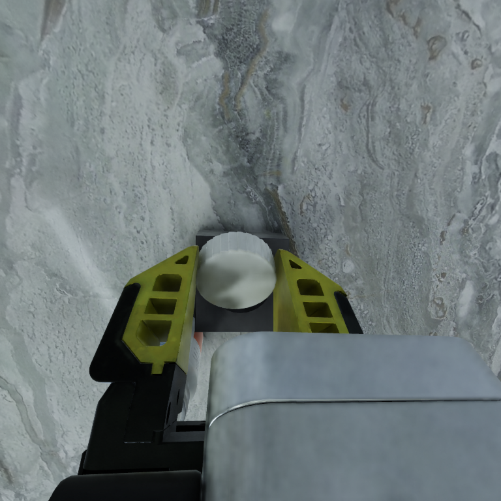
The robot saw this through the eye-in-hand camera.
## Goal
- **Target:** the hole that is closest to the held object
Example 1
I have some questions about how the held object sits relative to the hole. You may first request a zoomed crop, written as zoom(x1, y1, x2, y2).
zoom(90, 140, 320, 370)
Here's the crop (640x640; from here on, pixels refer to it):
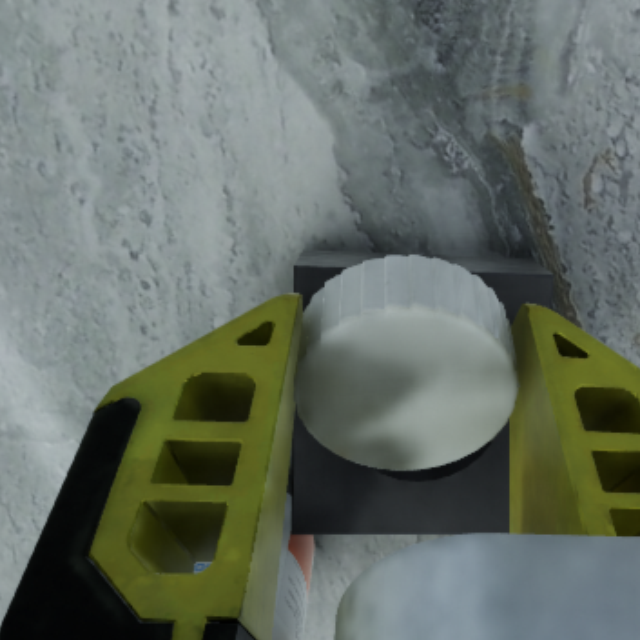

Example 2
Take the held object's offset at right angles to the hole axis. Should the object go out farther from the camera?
Yes

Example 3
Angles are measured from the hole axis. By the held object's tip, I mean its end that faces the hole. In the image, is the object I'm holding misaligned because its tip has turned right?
Yes

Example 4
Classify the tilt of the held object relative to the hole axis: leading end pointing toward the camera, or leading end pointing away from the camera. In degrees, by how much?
toward, 24.2°

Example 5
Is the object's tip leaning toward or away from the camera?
It's leaning toward the camera.
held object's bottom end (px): (405, 342)
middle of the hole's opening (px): (421, 401)
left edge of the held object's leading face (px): (300, 356)
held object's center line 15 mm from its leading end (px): (407, 396)
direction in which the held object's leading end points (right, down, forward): [-0.06, -0.60, 0.79]
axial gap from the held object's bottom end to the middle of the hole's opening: 3.28 cm
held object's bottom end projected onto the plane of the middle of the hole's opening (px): (398, 307)
